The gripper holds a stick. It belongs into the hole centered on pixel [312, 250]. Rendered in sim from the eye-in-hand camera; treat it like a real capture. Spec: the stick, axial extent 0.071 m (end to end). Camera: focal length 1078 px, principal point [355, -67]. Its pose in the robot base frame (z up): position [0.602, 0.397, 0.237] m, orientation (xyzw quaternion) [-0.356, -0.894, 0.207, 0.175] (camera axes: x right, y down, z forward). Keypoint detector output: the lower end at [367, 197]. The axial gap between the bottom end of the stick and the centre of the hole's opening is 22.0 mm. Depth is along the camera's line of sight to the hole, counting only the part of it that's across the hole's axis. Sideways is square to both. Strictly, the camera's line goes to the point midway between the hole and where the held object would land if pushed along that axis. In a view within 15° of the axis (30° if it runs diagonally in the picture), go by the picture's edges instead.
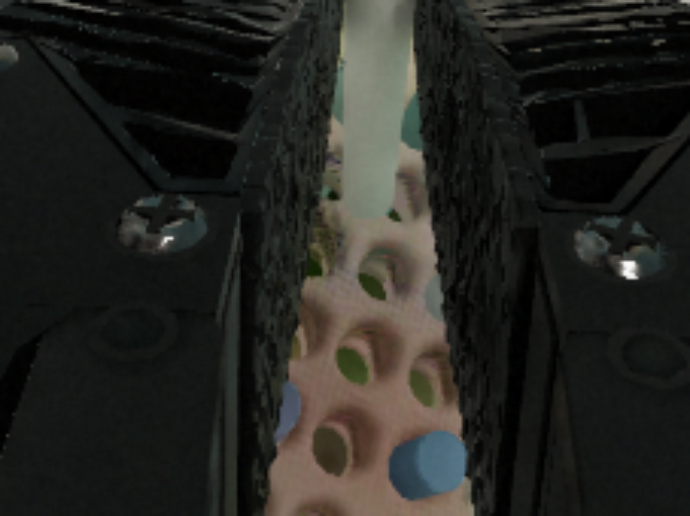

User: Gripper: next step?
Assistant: Tilt the stick's back end 12.1° right and 4.8° to the near side, pivoting on its lower end. Move the stick 3.3 mm left and 5.3 mm to the near side. Then slide it straight in.
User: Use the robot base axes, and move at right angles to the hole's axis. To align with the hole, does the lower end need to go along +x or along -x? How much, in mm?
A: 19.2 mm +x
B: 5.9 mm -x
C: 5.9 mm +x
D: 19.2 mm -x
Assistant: C
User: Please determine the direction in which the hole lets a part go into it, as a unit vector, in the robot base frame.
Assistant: [0.00, 0.00, -1.00]
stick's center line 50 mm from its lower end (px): [379, 1]
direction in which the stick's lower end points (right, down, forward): [-0.02, 0.65, 0.76]
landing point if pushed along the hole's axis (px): [345, 234]
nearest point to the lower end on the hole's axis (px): [332, 214]
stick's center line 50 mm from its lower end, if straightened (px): [445, 70]
